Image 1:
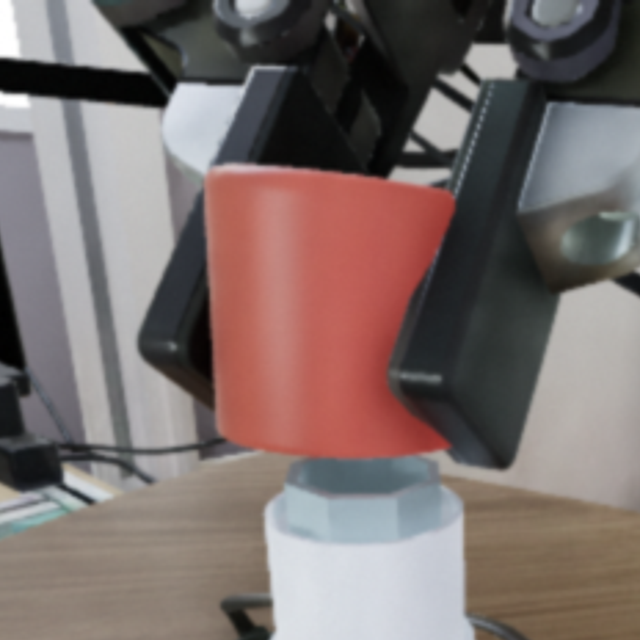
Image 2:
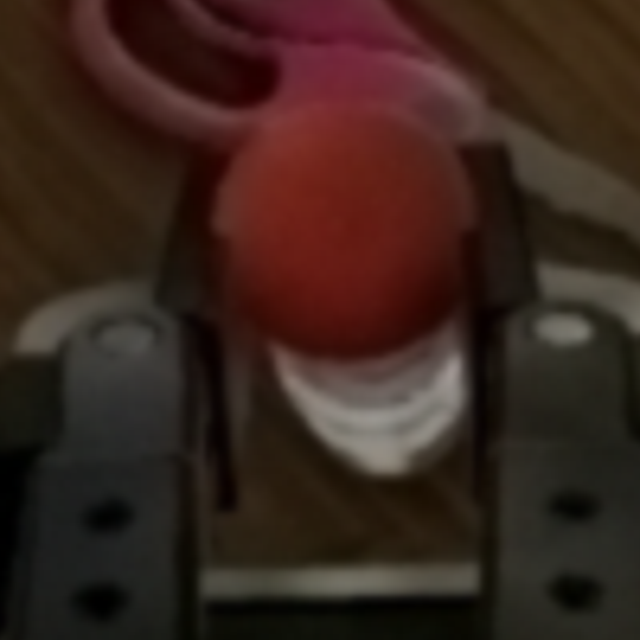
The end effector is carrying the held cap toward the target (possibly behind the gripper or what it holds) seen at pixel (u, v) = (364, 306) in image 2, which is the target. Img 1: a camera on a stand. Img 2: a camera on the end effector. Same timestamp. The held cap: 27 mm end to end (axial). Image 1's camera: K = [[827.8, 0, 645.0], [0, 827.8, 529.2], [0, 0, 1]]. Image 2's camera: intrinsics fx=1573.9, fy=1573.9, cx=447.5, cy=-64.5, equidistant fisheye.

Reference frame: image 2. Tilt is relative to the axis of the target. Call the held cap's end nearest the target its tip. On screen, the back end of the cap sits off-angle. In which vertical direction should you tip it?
Up

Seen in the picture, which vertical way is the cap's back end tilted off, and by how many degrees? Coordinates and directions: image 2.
Down, 6°

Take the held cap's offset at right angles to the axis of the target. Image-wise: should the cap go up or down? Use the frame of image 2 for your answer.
Down

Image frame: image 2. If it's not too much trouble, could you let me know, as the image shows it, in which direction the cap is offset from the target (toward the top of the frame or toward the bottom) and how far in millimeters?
Toward the top of the frame, 4.5 mm

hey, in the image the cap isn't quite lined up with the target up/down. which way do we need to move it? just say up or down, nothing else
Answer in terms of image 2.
down

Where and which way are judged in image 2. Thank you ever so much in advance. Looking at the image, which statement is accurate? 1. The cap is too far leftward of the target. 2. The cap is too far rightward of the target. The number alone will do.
1

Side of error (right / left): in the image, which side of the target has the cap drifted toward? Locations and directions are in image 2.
Left
